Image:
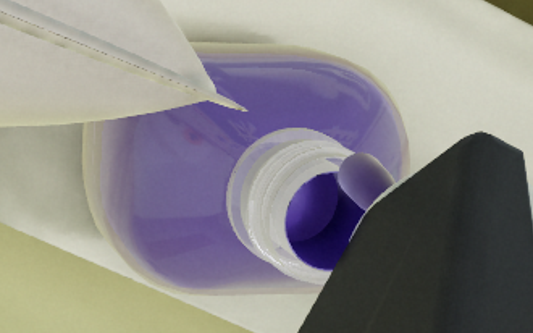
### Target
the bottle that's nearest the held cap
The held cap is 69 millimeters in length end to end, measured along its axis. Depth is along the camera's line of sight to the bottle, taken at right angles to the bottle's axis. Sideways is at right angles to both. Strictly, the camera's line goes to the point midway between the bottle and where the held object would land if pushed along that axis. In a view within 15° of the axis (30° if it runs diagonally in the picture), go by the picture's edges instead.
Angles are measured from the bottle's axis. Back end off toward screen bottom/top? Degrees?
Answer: Toward screen bottom, 7°

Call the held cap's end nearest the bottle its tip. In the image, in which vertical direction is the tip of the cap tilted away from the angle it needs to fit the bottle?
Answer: Up
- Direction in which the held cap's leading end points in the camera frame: [-0.25, -0.20, 0.95]
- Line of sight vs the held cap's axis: 22 degrees
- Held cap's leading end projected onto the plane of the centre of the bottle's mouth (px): [334, 158]
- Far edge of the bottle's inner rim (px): [373, 244]
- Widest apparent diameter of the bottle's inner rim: 99 px
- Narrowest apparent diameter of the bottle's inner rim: 91 px

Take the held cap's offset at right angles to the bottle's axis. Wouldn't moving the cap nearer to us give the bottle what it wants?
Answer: No

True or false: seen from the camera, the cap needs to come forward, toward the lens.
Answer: False
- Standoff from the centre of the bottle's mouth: 6.0 mm
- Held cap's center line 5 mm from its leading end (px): [370, 185]
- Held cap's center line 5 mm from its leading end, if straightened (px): [374, 179]
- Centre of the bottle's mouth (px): [333, 221]
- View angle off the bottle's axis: 21 degrees
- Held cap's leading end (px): [355, 169]
